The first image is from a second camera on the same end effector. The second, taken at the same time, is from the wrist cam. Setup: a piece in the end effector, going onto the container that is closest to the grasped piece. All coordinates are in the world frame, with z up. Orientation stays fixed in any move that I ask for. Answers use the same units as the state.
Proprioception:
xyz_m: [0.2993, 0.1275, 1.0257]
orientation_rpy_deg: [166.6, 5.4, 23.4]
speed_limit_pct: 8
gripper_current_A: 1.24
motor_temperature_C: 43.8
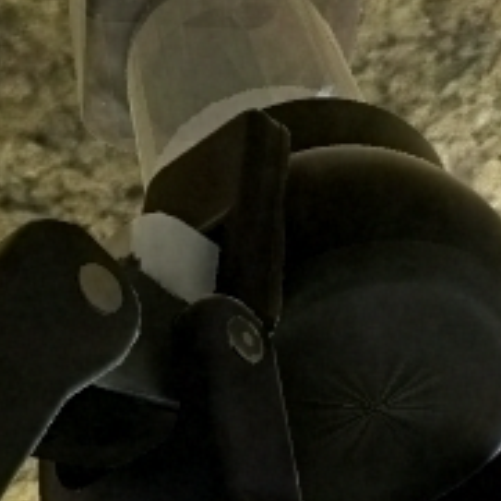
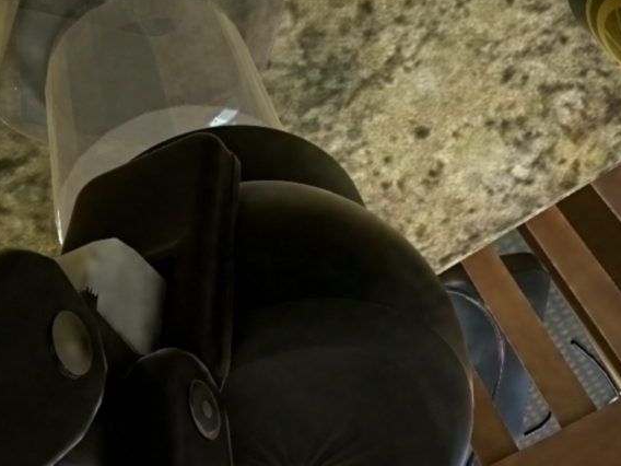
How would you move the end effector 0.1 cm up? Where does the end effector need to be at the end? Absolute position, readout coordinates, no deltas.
[0.2993, 0.1275, 1.0267]
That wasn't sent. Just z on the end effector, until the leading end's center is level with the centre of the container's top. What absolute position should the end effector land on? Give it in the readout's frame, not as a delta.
[0.2993, 0.1275, 1.0117]
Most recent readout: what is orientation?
[166.6, 5.4, 23.4]
